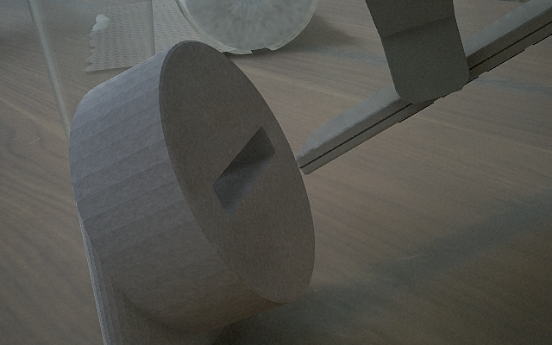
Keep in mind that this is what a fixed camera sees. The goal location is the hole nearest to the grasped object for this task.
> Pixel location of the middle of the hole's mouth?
[247, 167]

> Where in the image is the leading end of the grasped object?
[307, 152]

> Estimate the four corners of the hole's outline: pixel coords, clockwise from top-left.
[261, 125], [276, 152], [229, 218], [211, 186]

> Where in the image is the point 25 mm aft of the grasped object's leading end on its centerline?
[378, 110]

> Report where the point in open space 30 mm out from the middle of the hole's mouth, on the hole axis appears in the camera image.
[327, 132]

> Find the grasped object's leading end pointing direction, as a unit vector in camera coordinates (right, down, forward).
[-0.84, 0.48, 0.26]

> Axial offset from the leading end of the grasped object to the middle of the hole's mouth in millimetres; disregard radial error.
24.7 mm

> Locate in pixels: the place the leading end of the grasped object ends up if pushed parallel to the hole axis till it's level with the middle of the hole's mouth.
[239, 181]

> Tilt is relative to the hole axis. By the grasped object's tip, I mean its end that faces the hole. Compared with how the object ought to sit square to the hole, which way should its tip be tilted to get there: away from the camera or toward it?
Away from the camera

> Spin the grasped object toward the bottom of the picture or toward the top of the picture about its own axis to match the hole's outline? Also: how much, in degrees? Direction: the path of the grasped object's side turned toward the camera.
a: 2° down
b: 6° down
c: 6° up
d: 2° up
b

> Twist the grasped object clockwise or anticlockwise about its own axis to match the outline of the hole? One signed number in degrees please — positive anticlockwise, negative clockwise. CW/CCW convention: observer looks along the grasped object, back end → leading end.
6

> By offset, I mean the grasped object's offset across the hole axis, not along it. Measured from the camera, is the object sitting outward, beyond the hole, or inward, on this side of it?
Inward

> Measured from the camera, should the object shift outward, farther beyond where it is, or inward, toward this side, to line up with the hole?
Outward

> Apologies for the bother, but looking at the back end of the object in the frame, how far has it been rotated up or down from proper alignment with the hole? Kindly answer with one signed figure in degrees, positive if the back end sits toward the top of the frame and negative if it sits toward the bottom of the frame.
+6°
